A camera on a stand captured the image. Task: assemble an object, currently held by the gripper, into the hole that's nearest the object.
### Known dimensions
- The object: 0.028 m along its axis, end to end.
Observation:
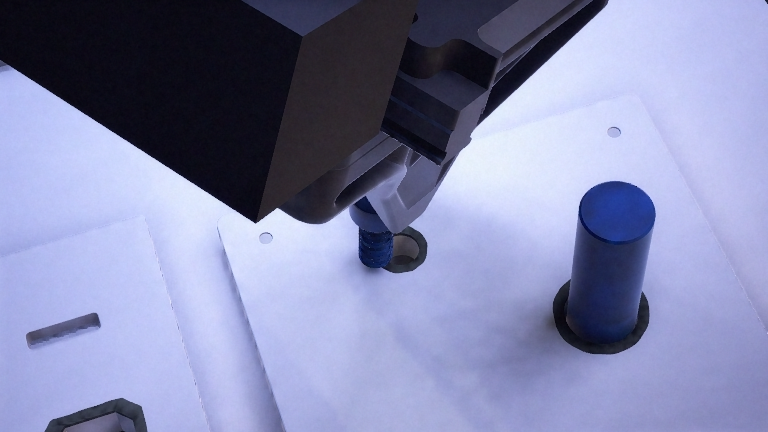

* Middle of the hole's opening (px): (400, 248)
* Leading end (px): (375, 255)
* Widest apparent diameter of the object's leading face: 34 px
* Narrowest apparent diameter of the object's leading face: 29 px
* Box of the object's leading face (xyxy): [358, 240, 392, 269]
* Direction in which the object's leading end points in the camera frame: [-0.02, 0.53, 0.85]

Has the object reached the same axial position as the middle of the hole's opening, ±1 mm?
Yes
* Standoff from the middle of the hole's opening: 0.7 mm
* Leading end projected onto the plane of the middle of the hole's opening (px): (375, 256)
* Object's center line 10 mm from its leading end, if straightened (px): (373, 232)

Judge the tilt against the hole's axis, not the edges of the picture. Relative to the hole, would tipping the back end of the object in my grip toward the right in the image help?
No

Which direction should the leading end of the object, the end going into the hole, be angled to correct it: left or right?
right

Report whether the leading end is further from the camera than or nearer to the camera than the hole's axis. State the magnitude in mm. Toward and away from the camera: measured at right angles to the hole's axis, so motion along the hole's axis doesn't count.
1.7 mm nearer

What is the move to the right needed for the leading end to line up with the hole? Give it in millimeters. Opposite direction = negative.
6.0
